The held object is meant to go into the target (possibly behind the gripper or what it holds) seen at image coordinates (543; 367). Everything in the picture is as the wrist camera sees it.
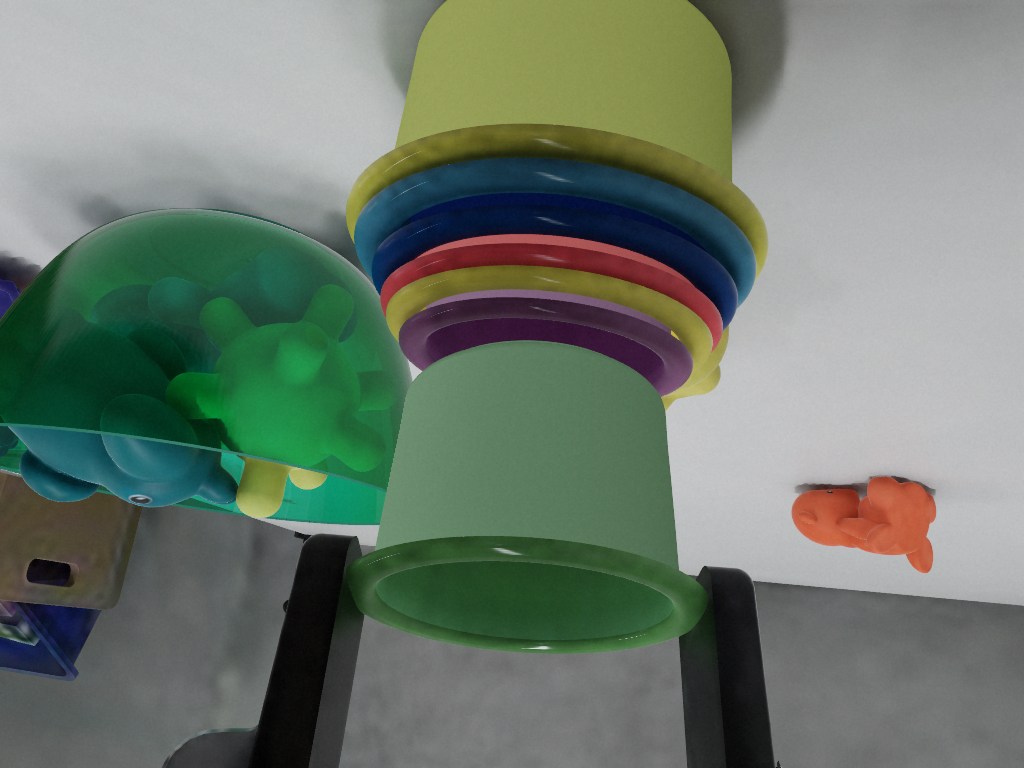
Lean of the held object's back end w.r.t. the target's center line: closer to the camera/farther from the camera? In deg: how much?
Closer, 13 degrees
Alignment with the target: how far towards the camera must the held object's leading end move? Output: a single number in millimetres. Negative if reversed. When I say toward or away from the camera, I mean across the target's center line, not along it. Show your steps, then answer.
Leading end at [534, 403], target at [543, 367]
Gap along the axis ≈ 13.5 mm
Pushed straight in, it lands at [542, 331]
Its miss has a component of 36.0 px closer to the camera
Scale that way ≈ 1.8 px/mm
Offset = 36.0 / 1.8 = 20.0 mm
=> -20.0
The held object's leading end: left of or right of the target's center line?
Left
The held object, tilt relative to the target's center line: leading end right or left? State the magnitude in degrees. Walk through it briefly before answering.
Leading end at [534, 403]
30 mm back along its center line: [525, 570]
If it were straight, that would be at [515, 578]
The difference has a component of 8.7 px right
At about 6.28 px/mm, that's 8.7 / 6.28 = 1.4 mm
Its back end leans asin(1.4 / 30) = 3° that way, so its leading end points left
=> Left, 3 degrees
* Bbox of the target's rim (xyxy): [423, 320, 666, 404]
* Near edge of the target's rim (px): [548, 321]
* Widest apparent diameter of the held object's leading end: 247 px
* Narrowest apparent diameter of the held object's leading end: 122 px
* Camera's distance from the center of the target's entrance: 16.6 cm
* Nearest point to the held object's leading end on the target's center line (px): [536, 432]
